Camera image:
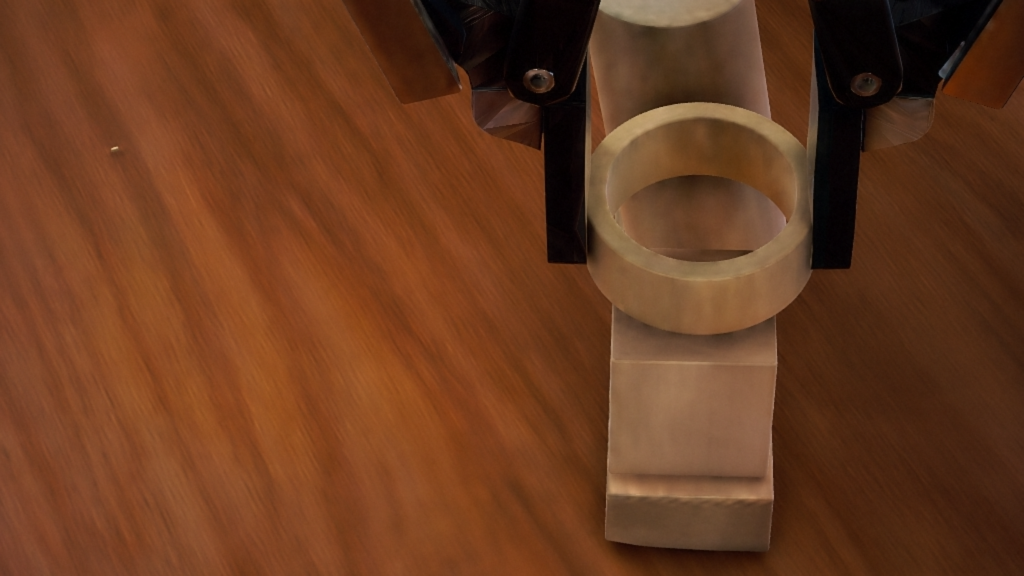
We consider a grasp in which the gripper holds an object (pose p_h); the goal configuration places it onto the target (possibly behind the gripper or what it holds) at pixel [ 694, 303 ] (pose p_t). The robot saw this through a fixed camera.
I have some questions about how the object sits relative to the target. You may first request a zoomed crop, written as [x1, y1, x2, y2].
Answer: [470, 50, 860, 440]
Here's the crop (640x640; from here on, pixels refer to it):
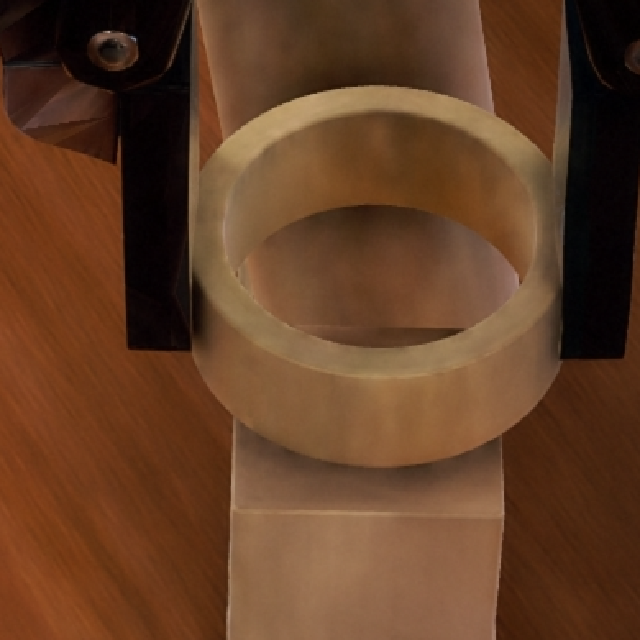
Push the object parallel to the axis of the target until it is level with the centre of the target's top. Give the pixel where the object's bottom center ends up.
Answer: (374, 358)
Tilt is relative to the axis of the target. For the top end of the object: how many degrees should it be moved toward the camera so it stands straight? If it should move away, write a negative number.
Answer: -7°
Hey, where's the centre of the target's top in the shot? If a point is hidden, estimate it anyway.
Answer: (367, 415)
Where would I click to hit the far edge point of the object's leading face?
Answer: (383, 180)
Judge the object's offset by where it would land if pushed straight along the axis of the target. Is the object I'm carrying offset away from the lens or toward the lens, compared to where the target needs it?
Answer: It's offset away from the lens.
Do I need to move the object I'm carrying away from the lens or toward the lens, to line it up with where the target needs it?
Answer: I need to move it toward the lens.
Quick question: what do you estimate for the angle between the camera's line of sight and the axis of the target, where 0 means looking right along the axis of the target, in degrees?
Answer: 46°
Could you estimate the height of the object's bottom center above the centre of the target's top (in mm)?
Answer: 5.3 mm
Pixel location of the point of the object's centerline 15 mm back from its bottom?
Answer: (379, 227)
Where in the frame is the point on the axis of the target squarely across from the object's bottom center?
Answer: (369, 378)
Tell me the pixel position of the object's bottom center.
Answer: (376, 322)
